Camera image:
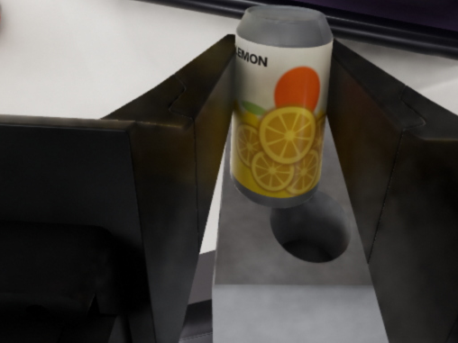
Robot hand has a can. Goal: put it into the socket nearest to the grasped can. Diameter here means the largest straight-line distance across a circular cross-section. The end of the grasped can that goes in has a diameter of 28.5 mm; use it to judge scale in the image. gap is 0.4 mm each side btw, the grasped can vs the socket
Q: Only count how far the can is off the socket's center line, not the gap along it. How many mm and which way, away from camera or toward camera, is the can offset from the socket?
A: 11.1 mm toward the camera.
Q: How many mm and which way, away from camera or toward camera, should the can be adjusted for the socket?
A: 11.1 mm away from the camera.
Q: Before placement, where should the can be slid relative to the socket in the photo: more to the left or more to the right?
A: It should be slid more to the right.
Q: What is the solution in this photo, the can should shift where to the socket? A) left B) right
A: B
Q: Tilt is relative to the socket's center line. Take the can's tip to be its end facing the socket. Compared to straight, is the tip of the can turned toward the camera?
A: Yes
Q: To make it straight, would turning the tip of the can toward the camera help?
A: No
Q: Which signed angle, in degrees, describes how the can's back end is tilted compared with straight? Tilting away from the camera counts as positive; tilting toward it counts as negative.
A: +7°
